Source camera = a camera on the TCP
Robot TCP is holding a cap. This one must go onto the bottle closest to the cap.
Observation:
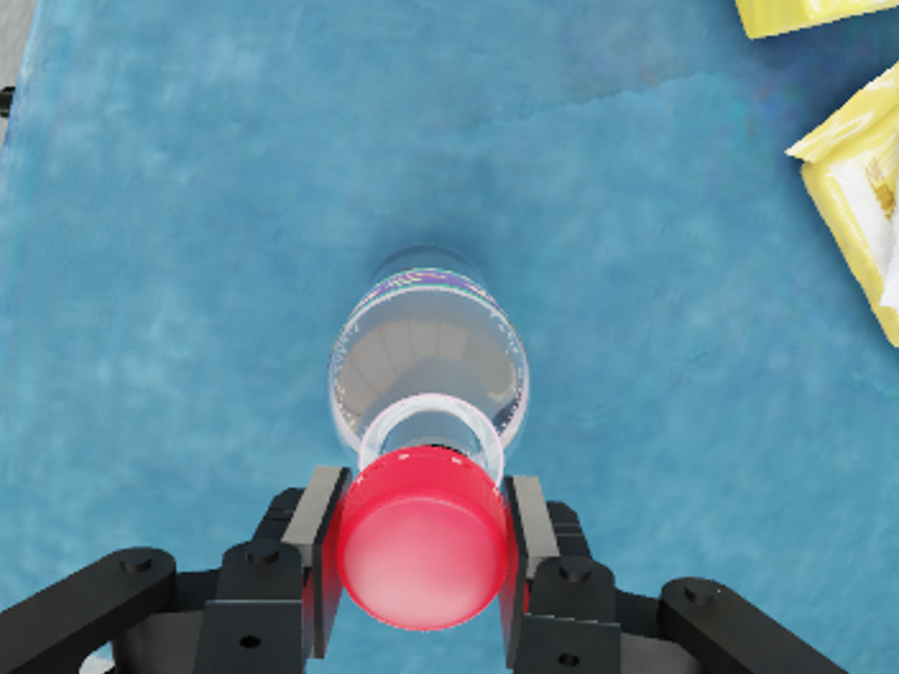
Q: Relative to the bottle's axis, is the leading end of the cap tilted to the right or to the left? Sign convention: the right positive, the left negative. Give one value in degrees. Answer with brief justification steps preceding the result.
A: Leading end at (424, 519)
10 mm back along its center line: (422, 546)
If it were straight, that would be at (424, 542)
The difference has a component of 1.5 px to the left
At about 5.62 px/mm, that's 1.5 / 5.62 = 0.3 mm
Its tail end leans asin(0.3 / 10) = 2° that way, so its leading end points to the right
Answer: 2

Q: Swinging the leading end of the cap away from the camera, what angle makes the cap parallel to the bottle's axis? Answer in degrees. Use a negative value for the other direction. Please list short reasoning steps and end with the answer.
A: If it were straight, the cap would be seen about 25° from end-on
It's seen about 29° from end-on
Its tail end leans 29 - 25 = 4° further from the camera, so its leading end points nearer to the camera
Answer: 4

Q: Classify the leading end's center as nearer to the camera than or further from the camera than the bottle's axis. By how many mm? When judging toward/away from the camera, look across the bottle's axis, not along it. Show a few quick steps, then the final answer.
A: Leading end at (424, 519), bottle at (432, 492)
Gap along the axis ≈ 16.4 mm
Pushed straight on, it lands at (423, 485)
Its miss has a component of 7.1 px nearer to the camera
Scale that way ≈ 4.4 px/mm
Offset = 7.1 / 4.4 = 1.6 mm
Answer: 1.6 mm nearer

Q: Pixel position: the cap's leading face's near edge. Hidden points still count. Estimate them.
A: (422, 445)

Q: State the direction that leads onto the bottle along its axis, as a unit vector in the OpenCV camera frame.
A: [-0.01, -0.28, 0.96]

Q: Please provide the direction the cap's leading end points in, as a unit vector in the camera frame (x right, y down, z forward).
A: [0.02, -0.35, 0.94]
